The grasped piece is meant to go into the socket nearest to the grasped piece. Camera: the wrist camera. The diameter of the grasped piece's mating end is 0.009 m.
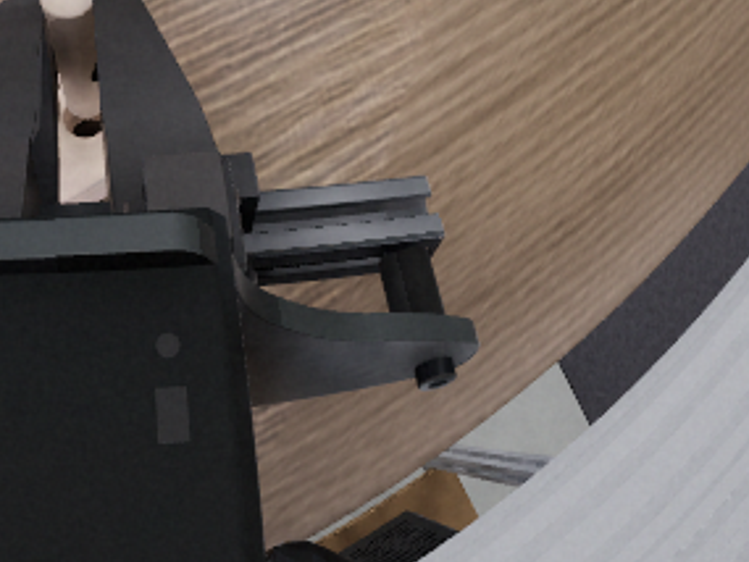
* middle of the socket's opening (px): [85, 115]
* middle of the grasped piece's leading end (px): [85, 99]
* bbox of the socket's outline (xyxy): [63, 95, 107, 137]
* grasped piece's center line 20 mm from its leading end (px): [79, 63]
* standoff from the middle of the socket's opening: 3.9 mm
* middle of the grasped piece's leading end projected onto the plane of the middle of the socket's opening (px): [87, 105]

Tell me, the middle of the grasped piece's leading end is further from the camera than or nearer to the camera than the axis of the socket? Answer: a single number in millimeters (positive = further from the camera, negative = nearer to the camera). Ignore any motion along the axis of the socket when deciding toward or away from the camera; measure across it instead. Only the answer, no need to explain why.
2.3

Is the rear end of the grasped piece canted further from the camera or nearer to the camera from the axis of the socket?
nearer

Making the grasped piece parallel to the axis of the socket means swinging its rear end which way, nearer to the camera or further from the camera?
further

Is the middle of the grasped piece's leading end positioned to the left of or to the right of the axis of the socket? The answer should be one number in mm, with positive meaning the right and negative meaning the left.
0.8
